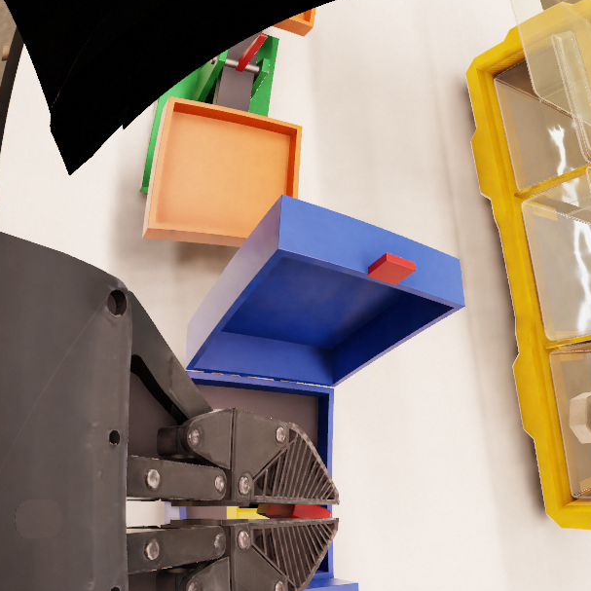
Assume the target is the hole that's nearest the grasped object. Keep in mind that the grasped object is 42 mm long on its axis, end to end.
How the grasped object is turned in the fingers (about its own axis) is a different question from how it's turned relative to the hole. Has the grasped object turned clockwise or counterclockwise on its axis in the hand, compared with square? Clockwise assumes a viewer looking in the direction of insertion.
Clockwise

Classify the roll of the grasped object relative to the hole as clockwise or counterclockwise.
Clockwise
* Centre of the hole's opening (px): (252, 502)
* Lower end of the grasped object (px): (268, 512)
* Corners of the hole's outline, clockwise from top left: (237, 493), (266, 493), (266, 510), (237, 510)
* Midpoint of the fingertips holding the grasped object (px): (309, 511)
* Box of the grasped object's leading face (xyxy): [255, 503, 281, 521]
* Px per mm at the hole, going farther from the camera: 2.0
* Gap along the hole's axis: 18.8 mm
